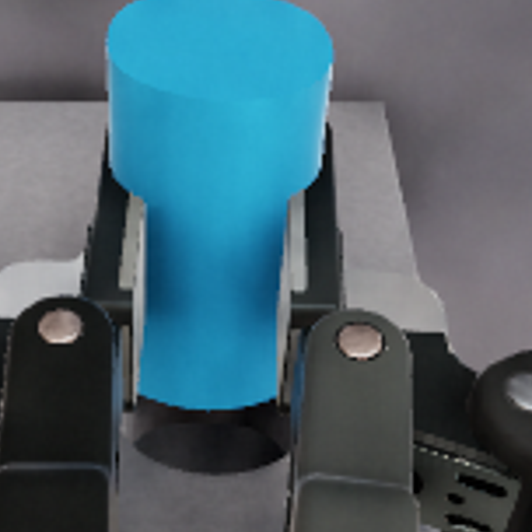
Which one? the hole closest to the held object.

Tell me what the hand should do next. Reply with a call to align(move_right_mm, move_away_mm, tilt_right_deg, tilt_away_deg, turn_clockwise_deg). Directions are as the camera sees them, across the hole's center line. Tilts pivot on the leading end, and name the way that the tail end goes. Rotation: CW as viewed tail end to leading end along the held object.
align(2.0, -3.2, 0, -6, 0)
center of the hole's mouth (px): [213, 406]
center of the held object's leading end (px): [206, 348]
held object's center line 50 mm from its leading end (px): [228, 91]
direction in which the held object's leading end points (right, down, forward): [-0.06, 0.72, 0.69]
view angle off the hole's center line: 32°
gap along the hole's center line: 11.6 mm
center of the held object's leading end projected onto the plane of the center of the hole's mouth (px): [203, 389]
